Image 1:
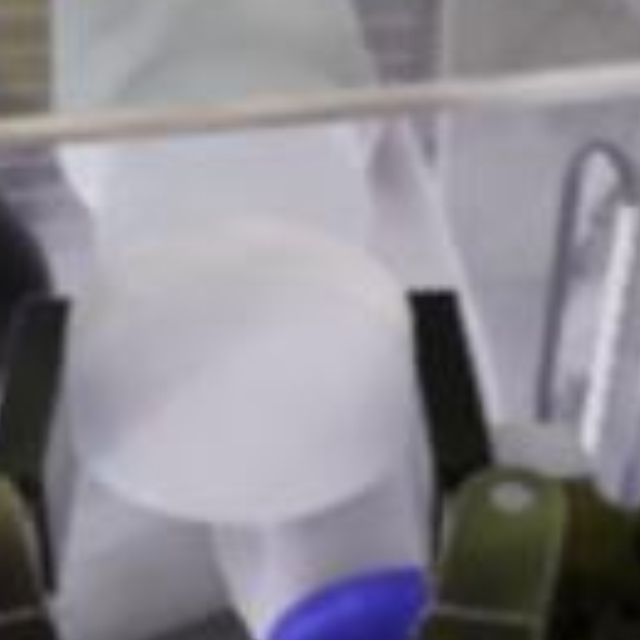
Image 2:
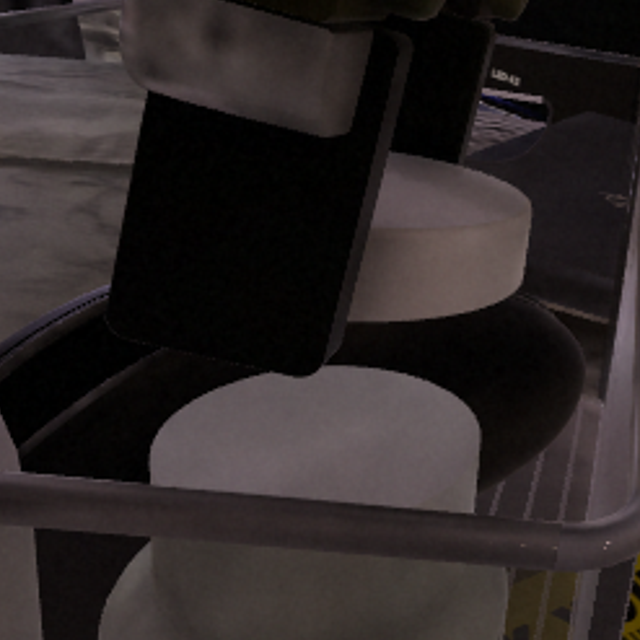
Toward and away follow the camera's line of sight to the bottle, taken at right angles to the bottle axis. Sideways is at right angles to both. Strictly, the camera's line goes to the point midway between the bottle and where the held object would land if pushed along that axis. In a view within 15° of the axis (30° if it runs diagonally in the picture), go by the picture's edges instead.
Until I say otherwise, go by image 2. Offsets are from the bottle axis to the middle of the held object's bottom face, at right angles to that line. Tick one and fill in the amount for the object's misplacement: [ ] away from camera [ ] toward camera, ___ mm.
Away from camera, 1.9 mm
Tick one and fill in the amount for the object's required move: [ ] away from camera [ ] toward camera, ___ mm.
Toward camera, 1.9 mm
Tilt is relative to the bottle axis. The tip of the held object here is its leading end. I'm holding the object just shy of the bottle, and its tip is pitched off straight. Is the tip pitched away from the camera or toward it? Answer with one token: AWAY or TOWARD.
TOWARD
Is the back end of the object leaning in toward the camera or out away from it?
away
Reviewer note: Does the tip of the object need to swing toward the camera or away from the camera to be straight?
The tip needs to swing 5° away from the camera.
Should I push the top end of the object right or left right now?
Left
